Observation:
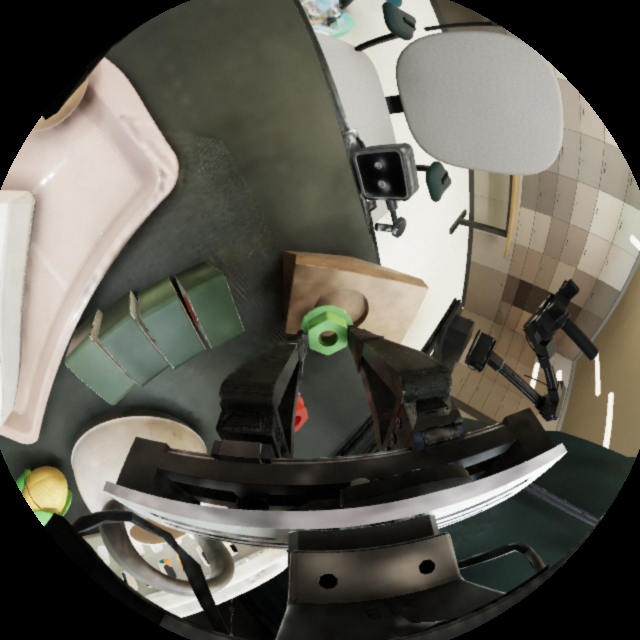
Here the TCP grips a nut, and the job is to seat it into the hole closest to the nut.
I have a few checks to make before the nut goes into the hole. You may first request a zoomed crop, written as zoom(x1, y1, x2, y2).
zoom(230, 240, 400, 410)
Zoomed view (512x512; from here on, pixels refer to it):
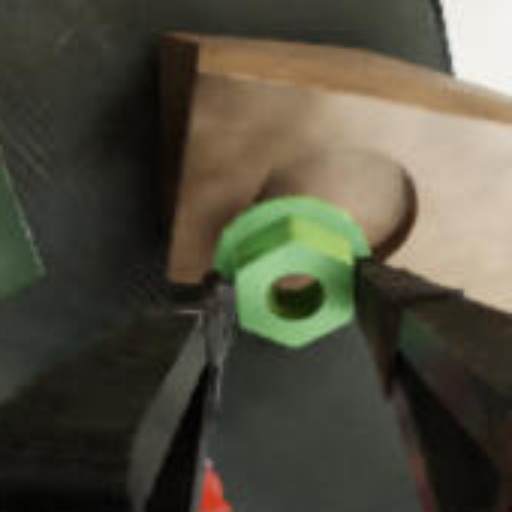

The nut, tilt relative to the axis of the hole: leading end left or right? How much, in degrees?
1° left

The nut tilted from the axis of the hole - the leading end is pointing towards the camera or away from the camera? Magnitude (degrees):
6° away

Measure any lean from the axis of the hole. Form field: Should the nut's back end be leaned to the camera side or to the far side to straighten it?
The back end should be leaned 6° to the far side.

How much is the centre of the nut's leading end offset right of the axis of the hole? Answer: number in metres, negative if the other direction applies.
-0.0117

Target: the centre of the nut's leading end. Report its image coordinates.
(291, 262)

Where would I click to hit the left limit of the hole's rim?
(253, 225)

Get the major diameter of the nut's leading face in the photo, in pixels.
156

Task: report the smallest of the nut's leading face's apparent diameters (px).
130

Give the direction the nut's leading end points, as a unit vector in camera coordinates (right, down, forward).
[-0.04, -0.52, 0.85]

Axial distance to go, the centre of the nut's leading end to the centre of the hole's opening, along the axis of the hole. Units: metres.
0.0160 m

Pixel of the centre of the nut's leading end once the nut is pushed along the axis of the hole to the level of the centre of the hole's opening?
(287, 219)

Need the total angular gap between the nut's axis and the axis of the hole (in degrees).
7
